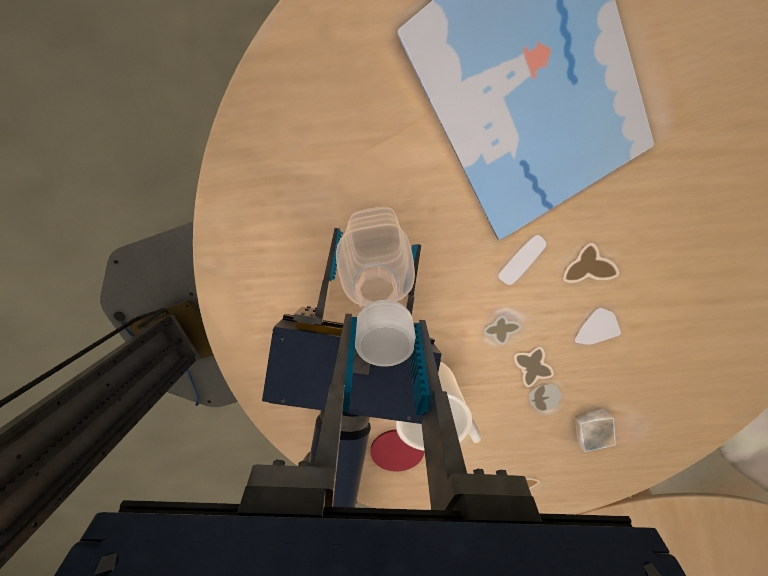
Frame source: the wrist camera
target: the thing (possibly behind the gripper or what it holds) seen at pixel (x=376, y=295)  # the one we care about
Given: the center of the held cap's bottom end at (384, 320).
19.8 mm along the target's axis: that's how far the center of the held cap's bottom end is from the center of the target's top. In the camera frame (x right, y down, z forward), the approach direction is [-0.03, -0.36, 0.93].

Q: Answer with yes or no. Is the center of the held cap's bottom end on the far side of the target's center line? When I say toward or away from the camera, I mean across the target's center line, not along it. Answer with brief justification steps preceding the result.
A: Leading end at (384, 320), target at (376, 295)
Gap along the axis ≈ 19.8 mm
Pushed straight on, it lands at (383, 306)
Its miss has a component of 11.4 px to the far side
Scale that way ≈ 1.44 px/mm
Offset = 11.4 / 1.44 = 7.9 mm
Answer: Yes
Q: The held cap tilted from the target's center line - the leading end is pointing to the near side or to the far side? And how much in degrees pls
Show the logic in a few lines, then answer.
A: If it were straight, the held cap would be seen about 27° from end-on
It's seen about 38° from end-on
Its rear end leans 38 - 27 = 11° to the far side, so its leading end points to the near side
Answer: Near side, 11°
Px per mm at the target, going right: 1.6
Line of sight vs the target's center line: 22°
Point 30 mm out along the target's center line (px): (377, 316)
